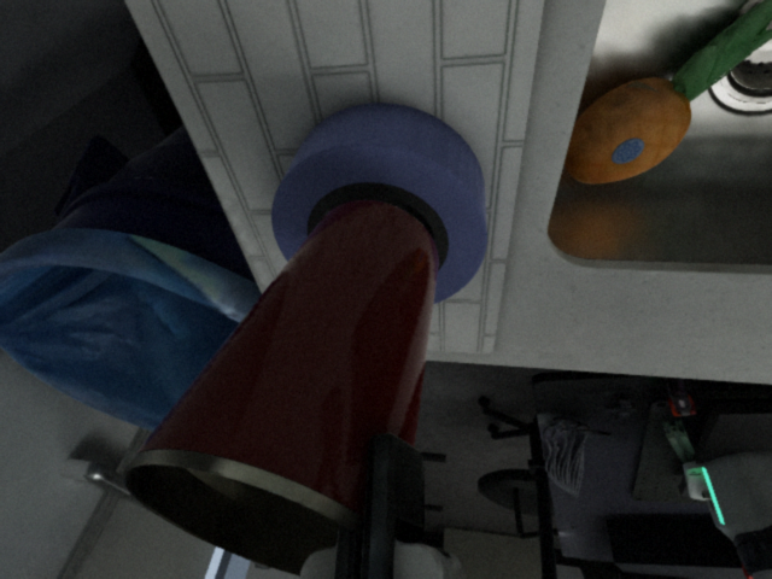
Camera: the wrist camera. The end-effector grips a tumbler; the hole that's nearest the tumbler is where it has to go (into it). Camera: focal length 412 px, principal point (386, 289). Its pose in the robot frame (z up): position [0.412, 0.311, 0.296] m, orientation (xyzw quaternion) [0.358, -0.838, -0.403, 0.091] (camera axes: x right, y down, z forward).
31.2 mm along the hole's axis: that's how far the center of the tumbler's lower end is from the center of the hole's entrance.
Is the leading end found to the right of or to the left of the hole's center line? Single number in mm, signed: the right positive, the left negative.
1.0
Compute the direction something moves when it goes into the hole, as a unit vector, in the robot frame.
[0.00, 0.00, -1.00]
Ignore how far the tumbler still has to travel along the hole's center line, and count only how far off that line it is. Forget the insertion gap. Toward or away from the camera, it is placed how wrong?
Too much toward the camera
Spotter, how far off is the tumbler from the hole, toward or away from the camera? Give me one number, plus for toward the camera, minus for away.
+20.7 mm
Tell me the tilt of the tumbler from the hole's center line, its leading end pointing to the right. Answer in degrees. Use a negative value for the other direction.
7
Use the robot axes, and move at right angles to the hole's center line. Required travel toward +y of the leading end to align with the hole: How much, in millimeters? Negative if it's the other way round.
18.0
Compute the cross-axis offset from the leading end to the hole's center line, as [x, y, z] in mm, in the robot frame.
[-10.3, 18.0, 0.0]
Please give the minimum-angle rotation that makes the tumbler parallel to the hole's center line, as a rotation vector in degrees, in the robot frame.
[0, -8, 0]
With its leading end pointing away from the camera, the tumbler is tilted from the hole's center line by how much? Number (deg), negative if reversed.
4
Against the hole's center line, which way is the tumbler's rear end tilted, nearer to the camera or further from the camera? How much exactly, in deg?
4° nearer
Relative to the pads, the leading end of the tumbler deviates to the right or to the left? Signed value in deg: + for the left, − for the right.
-7
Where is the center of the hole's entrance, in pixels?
(376, 243)
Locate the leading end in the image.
(376, 254)
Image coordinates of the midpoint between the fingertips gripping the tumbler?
(386, 447)
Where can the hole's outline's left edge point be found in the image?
(319, 230)
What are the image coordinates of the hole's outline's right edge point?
(433, 256)
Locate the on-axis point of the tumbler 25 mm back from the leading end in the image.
(363, 284)
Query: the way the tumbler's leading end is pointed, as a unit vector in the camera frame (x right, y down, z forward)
[0.24, -0.66, 0.71]
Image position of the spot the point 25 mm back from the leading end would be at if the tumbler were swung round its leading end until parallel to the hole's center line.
(368, 288)
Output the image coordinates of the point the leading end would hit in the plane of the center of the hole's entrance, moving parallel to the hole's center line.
(384, 219)
